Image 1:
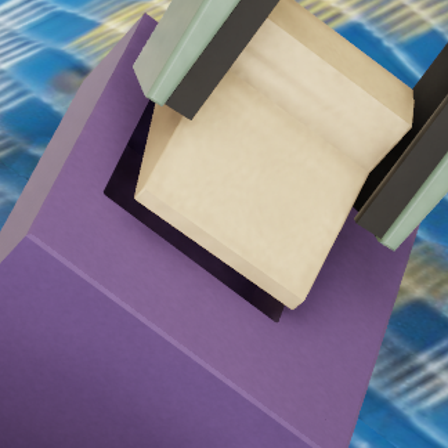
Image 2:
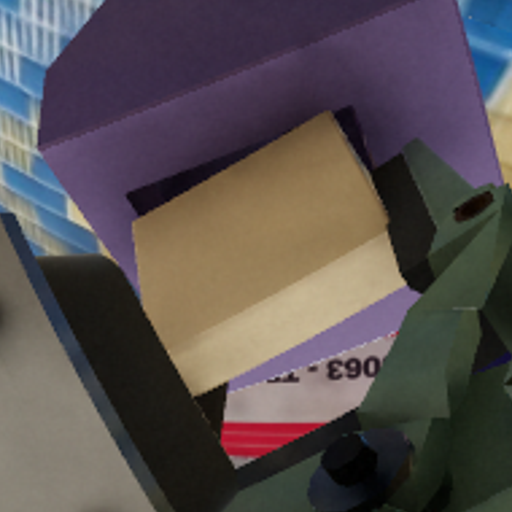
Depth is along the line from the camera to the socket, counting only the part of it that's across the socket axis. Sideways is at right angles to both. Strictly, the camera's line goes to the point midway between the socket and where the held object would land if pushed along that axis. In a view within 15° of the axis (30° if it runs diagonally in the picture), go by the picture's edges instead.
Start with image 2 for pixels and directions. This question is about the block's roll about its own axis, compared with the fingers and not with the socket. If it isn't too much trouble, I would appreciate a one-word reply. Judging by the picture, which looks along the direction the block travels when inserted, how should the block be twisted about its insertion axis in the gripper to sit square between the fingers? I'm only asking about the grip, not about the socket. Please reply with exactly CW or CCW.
CCW
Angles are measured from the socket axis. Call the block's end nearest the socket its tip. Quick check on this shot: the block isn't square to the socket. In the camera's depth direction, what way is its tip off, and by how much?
Away from the camera, 3°
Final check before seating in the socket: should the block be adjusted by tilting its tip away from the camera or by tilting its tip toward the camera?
It should be adjusted by tilting its tip 3° toward the camera.
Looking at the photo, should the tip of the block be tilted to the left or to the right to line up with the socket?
To the right.
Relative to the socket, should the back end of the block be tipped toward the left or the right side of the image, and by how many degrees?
Toward the left side, 3 degrees
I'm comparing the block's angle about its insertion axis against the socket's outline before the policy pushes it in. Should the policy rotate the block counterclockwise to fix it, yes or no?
No.
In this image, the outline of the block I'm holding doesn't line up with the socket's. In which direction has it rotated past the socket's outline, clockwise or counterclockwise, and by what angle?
Counterclockwise, 8°.
